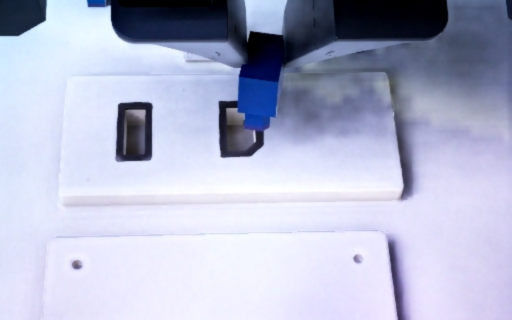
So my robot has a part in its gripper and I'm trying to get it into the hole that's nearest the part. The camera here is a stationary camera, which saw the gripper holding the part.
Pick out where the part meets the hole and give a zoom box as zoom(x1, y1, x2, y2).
zoom(200, 70, 380, 250)
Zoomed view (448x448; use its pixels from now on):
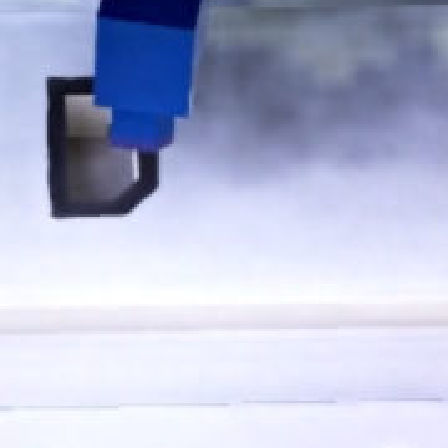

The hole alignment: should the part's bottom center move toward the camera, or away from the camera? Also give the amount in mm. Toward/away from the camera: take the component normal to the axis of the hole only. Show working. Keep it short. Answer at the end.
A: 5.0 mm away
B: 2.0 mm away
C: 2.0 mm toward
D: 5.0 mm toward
Bottom at x=150, y=104, hole at x=102, y=145
Gap along the axis ≈ 17.9 mm
Pushed straight in, it lands at x=144, y=177
Its miss has a component of 30.0 px toward the camera
Scale that way ≈ 5.96 px/mm
Offset = 30.0 / 5.96 = 5.0 mm
So: A

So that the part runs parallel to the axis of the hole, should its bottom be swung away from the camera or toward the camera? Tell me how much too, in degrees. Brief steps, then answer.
If it were straight, the part would be seen about 35° from end-on
It's seen about 42° from end-on
Its back end leans 42 - 35 = 7° away from the camera, so its bottom points toward the camera
So: away, 7°

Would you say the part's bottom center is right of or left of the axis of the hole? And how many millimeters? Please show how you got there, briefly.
Bottom at x=150, y=104, hole at x=102, y=145
Gap along the axis ≈ 17.9 mm
Pushed straight in, it lands at x=144, y=177
Its miss has a component of 44.3 px right
Scale that way ≈ 7.13 px/mm
Offset = 44.3 / 7.13 = 6.2 mm
So: right, 6.2 mm

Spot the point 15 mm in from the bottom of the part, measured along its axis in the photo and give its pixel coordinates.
x=154, y=26

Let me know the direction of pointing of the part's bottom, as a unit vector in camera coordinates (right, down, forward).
[-0.04, 0.64, 0.77]
